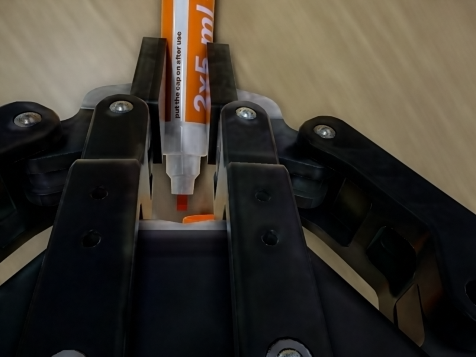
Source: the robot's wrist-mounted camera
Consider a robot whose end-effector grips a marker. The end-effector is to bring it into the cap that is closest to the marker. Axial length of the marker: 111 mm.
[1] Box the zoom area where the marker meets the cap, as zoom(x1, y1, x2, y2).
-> zoom(90, 130, 240, 280)
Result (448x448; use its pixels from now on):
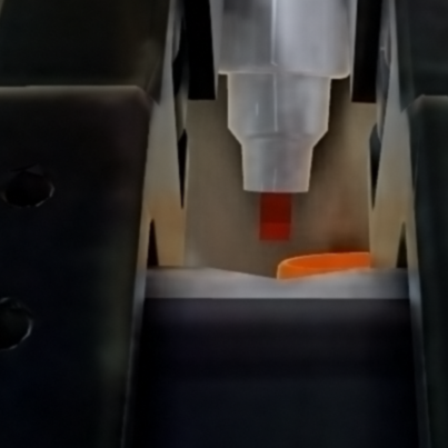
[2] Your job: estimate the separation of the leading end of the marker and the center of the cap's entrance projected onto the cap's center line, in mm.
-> 2 mm
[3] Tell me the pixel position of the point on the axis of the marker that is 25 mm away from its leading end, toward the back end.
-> [281, 23]
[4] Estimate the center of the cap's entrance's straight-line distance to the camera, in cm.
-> 12.4 cm
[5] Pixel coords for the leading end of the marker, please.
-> [274, 241]
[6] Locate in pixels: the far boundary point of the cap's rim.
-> [342, 253]
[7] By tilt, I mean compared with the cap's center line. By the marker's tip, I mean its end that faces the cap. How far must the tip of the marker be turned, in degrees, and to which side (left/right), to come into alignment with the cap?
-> 3 degrees, right
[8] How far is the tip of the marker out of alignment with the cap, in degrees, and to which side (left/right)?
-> 3 degrees, left
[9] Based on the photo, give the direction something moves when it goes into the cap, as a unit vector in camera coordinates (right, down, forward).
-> [0.02, 1.00, 0.02]
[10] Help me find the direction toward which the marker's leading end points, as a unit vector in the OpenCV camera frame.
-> [-0.04, 1.00, 0.02]
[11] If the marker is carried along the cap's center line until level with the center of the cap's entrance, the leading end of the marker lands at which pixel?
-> [274, 261]
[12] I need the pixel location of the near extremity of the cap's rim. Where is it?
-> [346, 268]
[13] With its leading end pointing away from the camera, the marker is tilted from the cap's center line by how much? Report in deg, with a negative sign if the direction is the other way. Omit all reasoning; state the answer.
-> 0
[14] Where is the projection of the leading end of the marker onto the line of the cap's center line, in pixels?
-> [343, 240]
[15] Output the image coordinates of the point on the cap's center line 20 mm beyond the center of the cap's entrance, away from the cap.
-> [340, 85]
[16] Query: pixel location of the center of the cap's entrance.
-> [343, 260]
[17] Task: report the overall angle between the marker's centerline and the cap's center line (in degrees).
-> 3°
